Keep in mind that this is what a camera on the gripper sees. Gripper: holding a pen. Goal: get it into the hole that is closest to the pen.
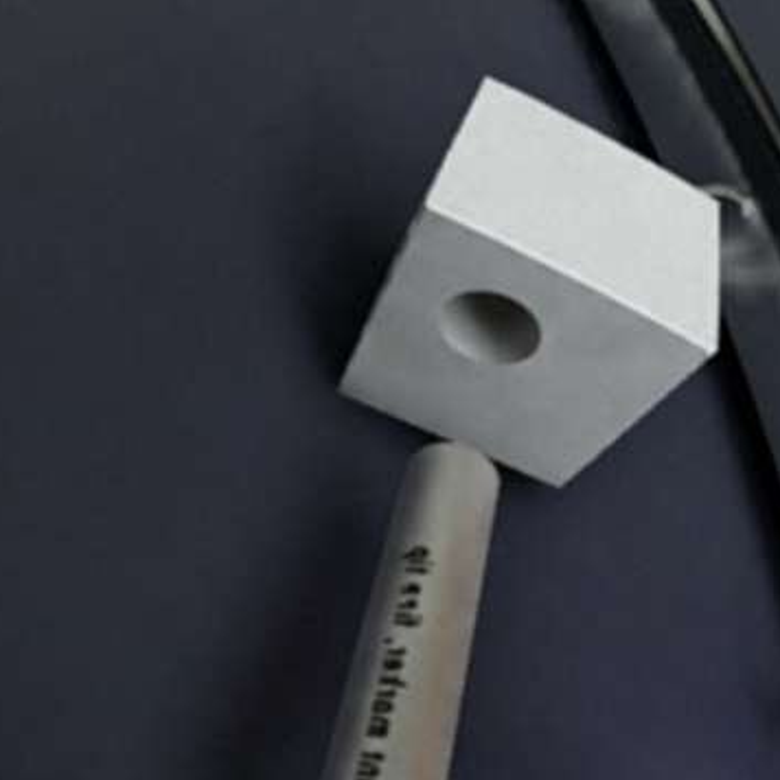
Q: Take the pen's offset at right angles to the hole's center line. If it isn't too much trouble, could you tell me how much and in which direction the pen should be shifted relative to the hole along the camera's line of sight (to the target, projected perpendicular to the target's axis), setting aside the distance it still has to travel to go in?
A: 7.5 mm toward the camera

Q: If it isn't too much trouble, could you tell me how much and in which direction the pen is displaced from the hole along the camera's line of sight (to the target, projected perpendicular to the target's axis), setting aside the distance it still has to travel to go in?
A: 7.5 mm away from the camera

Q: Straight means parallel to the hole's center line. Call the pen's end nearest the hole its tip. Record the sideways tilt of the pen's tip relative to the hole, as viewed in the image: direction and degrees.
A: Left, 2°

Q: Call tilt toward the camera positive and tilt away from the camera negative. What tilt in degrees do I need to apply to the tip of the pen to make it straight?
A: +12°

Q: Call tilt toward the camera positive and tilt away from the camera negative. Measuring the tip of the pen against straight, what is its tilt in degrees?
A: -12°
